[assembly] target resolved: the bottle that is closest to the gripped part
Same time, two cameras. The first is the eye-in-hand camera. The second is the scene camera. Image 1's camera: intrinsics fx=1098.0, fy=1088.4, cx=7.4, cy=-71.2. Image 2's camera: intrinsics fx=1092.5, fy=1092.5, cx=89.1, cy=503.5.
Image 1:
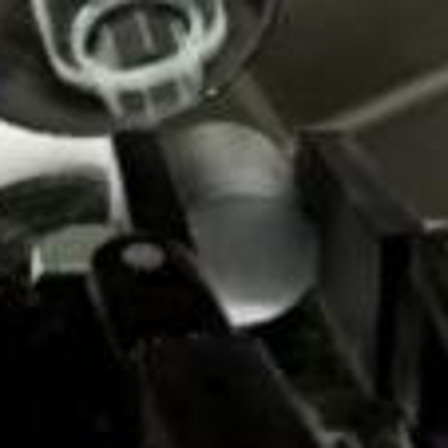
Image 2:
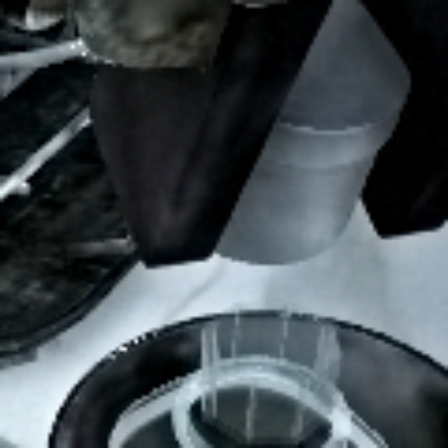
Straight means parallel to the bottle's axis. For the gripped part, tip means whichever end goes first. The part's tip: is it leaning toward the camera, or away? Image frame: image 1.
away

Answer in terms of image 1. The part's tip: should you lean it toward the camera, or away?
toward

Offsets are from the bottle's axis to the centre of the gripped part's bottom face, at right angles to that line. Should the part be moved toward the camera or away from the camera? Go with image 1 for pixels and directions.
toward the camera

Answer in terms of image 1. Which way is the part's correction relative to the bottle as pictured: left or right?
Left

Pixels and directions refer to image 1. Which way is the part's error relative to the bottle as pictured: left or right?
Right
